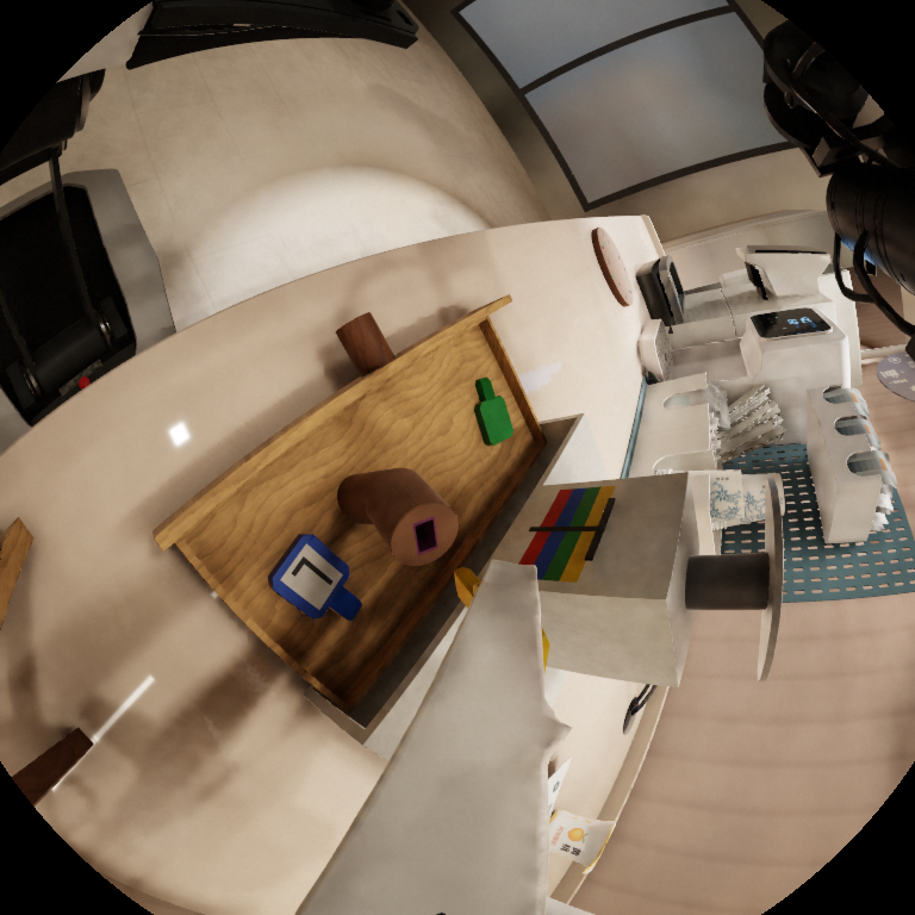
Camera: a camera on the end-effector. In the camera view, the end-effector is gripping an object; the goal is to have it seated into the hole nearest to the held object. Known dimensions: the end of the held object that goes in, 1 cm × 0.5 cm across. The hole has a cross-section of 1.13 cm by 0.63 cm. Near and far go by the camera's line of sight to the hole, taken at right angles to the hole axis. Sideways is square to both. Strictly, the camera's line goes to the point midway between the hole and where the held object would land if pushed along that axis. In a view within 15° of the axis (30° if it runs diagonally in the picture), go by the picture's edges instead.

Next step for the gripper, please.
Twist the object 2 degrees clockwise, as seen from its rear end. Move the object 6.7 mm closer to the camera. Then slide it straight in.

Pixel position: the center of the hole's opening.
(426, 536)

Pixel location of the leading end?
(459, 577)

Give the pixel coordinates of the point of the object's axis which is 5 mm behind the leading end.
(467, 587)

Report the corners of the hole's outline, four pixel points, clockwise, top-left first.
(414, 526), (433, 519), (436, 545), (419, 552)

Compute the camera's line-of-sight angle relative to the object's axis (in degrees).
52 degrees

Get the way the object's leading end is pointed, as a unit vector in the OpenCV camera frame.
[-0.50, -0.39, 0.78]

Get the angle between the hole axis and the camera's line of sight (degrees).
45 degrees

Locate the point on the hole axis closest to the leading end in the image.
(450, 566)

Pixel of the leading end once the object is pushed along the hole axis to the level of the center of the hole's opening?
(435, 547)
